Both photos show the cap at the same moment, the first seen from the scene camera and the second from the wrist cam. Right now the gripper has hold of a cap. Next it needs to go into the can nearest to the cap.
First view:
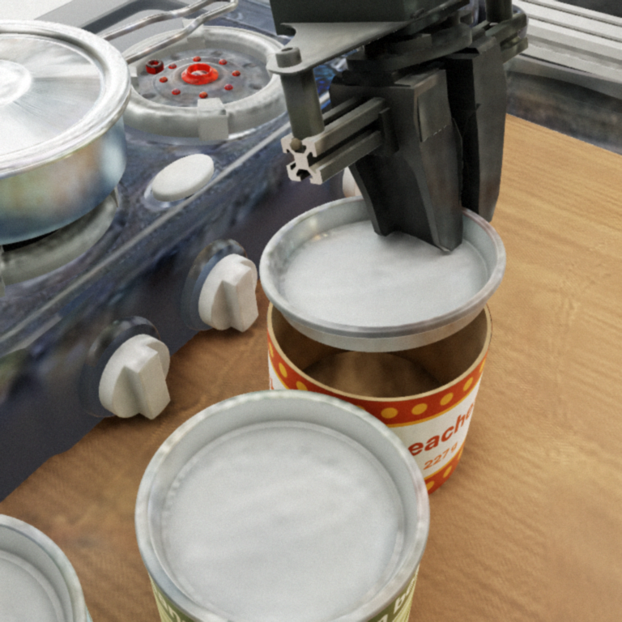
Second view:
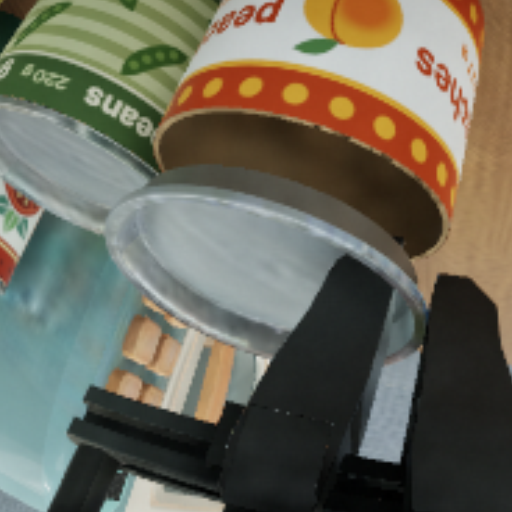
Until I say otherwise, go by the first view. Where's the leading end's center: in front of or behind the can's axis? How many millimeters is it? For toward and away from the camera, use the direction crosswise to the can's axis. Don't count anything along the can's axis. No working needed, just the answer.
1 mm in front
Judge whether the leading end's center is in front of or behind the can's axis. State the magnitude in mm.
1 mm in front
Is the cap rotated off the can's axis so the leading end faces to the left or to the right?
Right
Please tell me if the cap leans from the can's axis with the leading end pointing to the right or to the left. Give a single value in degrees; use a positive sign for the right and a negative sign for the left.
+6.9
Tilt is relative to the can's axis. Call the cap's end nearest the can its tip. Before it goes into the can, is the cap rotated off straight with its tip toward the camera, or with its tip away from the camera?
It's rotated with its tip toward the camera.
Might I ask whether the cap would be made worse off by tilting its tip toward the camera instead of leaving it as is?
Yes
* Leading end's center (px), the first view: [382, 282]
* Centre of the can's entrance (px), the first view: [378, 315]
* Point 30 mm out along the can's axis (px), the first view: [386, 236]
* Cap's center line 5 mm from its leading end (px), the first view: [381, 267]
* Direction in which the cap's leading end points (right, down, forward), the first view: [0.10, 0.78, 0.61]
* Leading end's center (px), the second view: [272, 260]
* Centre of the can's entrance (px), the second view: [296, 199]
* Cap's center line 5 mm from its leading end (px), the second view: [265, 281]
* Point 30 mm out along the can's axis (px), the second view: [253, 330]
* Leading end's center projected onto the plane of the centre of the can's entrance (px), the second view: [293, 199]
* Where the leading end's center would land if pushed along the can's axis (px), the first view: [378, 318]
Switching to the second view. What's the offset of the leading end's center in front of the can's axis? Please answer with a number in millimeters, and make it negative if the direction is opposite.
-1
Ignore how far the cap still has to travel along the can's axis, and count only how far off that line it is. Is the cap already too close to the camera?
No
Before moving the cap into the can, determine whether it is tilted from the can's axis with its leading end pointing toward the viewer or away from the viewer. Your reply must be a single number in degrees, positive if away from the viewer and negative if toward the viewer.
+9.1
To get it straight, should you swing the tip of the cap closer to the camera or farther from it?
closer
